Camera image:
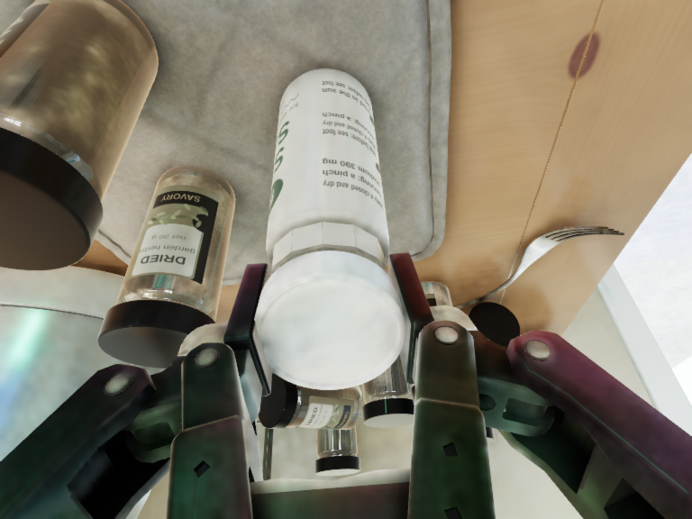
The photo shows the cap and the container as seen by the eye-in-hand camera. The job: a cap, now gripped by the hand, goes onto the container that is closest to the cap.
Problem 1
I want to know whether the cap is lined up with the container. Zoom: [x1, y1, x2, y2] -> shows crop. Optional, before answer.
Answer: [230, 190, 480, 440]
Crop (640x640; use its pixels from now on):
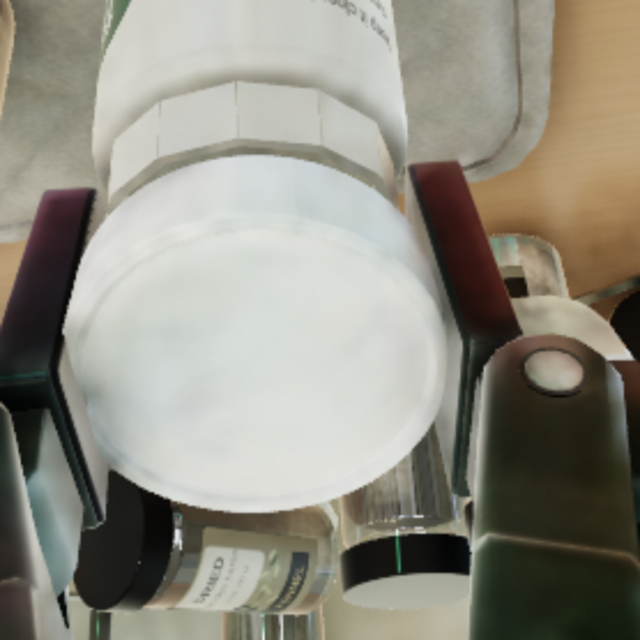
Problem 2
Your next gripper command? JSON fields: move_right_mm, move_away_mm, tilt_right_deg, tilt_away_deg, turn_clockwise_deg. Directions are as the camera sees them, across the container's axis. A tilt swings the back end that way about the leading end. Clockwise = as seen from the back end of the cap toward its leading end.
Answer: {"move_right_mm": -0.2, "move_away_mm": -0.4, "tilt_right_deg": 0, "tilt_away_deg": 23, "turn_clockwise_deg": 0}
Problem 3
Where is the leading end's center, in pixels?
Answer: (256, 309)
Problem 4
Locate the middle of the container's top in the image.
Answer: (252, 228)
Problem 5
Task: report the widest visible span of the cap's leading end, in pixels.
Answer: 360
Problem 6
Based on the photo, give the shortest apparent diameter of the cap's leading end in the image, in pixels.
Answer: 284
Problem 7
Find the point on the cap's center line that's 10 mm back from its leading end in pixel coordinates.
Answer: (257, 367)
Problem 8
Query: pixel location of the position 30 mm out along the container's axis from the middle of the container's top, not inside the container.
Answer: (259, 470)
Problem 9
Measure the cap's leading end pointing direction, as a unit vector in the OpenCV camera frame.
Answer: [-0.05, -0.51, 0.86]
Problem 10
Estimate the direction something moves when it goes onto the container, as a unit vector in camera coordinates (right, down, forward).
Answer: [-0.05, -0.81, 0.58]
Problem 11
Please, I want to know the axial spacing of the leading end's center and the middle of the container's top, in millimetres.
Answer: 10.9
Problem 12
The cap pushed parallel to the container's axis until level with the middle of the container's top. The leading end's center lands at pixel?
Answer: (254, 230)
